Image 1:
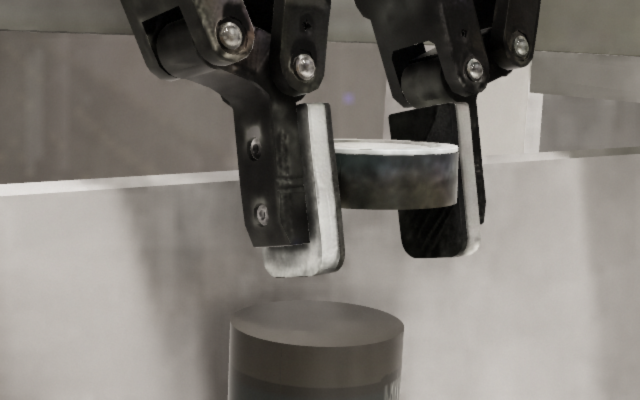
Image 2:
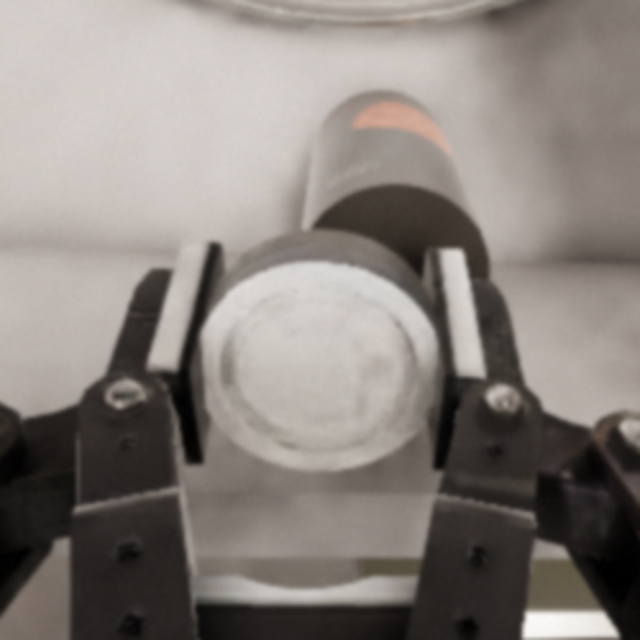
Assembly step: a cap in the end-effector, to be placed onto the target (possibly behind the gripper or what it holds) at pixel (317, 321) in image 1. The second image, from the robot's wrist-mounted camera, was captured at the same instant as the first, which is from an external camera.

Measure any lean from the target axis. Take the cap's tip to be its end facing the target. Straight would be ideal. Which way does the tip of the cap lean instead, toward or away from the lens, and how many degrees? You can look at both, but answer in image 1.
Toward the lens, 2°
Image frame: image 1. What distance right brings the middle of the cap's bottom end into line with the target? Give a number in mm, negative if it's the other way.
-11.0
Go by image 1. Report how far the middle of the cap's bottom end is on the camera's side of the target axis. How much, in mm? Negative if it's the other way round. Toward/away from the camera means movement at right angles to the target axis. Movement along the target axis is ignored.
-8.3
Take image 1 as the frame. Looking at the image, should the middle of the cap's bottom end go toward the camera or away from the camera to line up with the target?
toward
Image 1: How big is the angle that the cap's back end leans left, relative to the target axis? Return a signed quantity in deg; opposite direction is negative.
1
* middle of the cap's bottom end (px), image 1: [370, 199]
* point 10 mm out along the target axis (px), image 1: [319, 279]
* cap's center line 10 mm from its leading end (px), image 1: [371, 156]
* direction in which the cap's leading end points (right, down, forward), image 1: [-0.02, 0.99, 0.11]
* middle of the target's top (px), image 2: [393, 277]
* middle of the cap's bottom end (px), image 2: [322, 334]
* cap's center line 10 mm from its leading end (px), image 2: [320, 365]
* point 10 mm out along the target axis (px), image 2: [395, 298]
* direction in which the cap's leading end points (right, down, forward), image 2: [-0.05, -0.48, 0.87]
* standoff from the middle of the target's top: 27.8 mm
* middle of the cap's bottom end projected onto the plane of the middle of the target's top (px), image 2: [327, 270]
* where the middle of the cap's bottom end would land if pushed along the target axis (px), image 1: [364, 314]
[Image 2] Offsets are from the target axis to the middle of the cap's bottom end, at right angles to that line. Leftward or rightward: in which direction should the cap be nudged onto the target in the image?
Rightward
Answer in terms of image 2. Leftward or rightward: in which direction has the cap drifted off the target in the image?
Leftward
